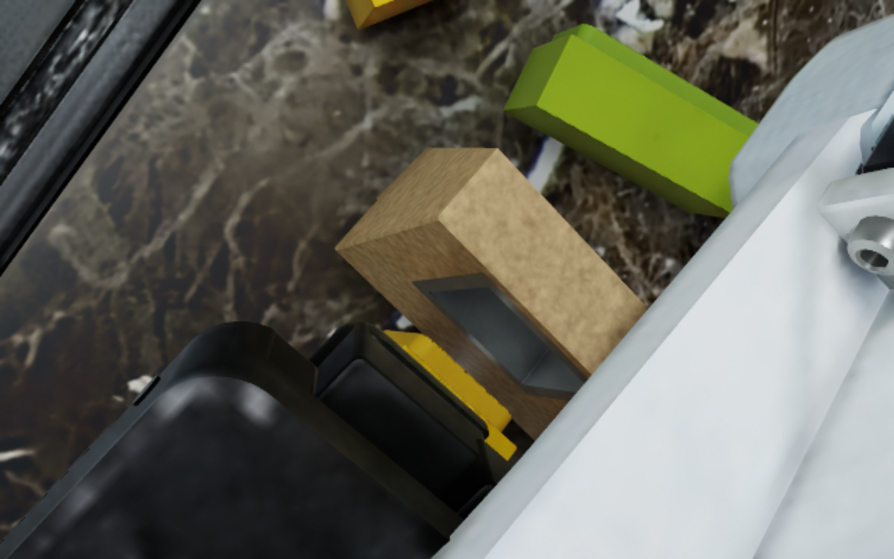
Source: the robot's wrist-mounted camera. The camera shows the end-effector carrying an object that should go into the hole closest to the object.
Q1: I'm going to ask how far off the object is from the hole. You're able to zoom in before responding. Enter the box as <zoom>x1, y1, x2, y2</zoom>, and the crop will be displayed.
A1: <zoom>240, 130, 620, 510</zoom>
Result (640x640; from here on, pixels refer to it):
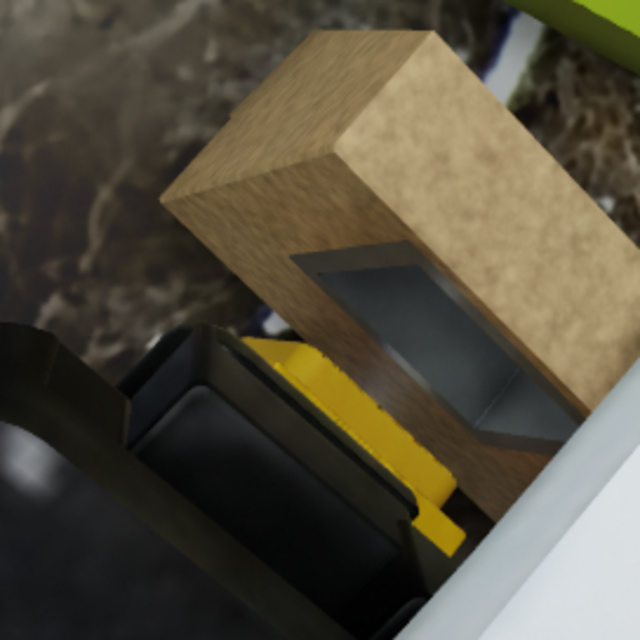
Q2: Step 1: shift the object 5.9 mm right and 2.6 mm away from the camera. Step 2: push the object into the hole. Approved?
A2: Yes. It's already straight, so go ahead.
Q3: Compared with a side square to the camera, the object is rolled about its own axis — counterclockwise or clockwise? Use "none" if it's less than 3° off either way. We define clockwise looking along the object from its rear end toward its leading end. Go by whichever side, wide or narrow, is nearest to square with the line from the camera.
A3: clockwise
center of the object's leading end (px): (347, 407)
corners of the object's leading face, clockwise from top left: (236, 334), (311, 341), (468, 487), (376, 462)
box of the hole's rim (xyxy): [316, 264, 599, 446]
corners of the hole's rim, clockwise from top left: (316, 273), (417, 264), (599, 446), (475, 429)
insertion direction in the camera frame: [0.62, -0.73, 0.29]
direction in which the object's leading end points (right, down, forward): [0.61, -0.74, 0.28]
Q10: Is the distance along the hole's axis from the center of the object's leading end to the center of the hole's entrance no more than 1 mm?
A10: no
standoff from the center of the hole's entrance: 14.3 mm
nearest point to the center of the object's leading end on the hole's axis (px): (381, 440)
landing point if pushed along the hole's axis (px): (416, 321)
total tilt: 1°
